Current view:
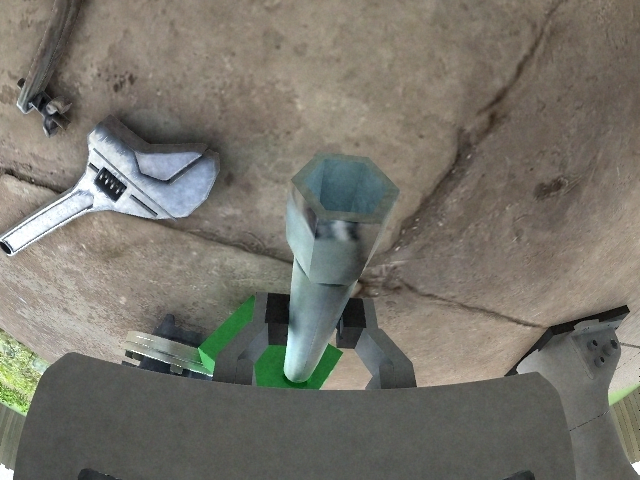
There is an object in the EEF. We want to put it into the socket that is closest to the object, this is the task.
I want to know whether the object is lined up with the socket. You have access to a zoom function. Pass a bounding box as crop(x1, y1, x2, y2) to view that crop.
crop(220, 290, 330, 400)
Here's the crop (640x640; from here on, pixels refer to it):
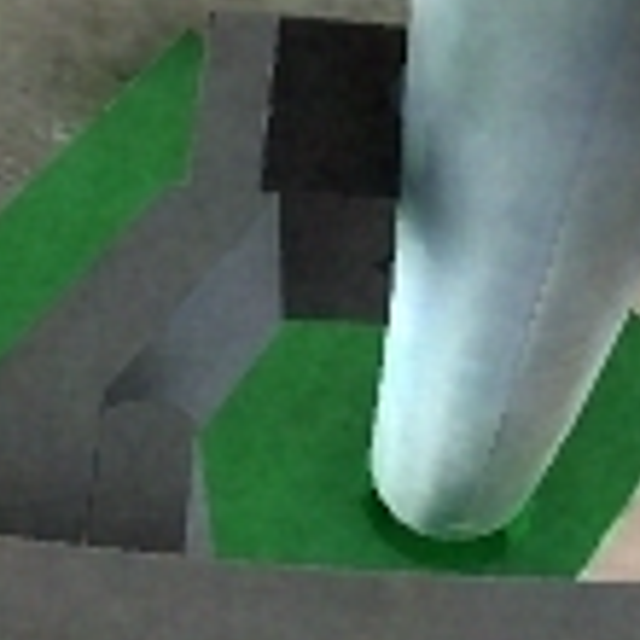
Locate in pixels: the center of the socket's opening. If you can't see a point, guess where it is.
(447, 489)
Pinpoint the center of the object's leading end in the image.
(454, 460)
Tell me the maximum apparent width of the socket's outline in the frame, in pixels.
176 px
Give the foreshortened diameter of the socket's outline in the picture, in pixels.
154 px
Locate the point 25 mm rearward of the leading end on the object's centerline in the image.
(466, 414)
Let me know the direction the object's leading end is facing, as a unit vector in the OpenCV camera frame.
[-0.12, 0.59, 0.80]
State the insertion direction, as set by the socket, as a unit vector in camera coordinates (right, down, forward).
[-0.18, 0.73, 0.66]
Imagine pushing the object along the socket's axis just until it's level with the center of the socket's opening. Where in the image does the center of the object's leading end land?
(448, 477)
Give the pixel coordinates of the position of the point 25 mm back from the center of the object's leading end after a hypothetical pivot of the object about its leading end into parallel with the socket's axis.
(481, 378)
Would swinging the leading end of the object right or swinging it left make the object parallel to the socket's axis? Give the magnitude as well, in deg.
Left, 1°
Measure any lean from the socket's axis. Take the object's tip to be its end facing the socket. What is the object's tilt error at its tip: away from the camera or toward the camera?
The tip is off by 11° away from the camera.
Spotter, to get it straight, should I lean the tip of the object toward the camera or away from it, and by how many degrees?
Toward the camera, 11°
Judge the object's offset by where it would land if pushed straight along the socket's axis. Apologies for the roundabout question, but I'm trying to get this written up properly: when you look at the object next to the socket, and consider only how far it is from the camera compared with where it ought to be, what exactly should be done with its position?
Move it closer to the camera
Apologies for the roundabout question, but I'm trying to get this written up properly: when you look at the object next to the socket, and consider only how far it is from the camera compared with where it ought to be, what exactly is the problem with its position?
It's too far from the camera
